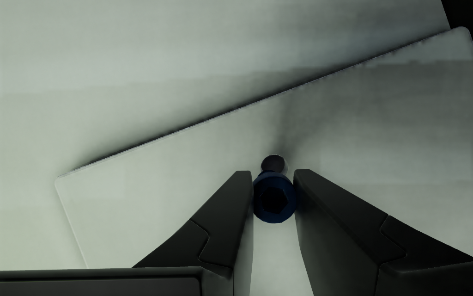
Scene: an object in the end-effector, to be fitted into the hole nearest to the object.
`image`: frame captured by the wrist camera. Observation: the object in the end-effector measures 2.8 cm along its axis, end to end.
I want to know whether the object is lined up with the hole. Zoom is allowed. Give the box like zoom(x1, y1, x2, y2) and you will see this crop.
zoom(220, 130, 320, 230)
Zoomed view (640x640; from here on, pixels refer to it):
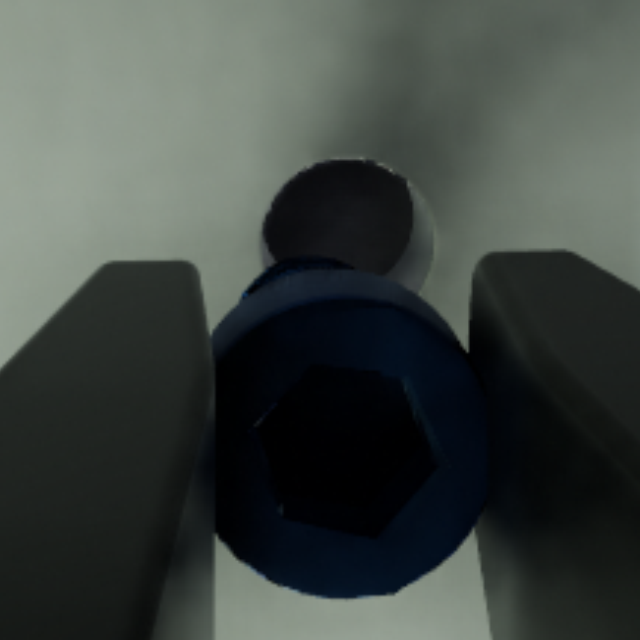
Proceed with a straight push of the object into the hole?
No. Move the object 2 mm to the right and 4 mm toward the top of the picture. Then guide it straight in.
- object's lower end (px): [309, 332]
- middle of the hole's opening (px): [347, 243]
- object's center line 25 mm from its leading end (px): [338, 432]
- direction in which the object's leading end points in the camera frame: [0.03, -0.09, 1.00]
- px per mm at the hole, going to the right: 18.8
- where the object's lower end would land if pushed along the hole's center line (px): [307, 319]
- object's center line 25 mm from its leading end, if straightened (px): [327, 421]
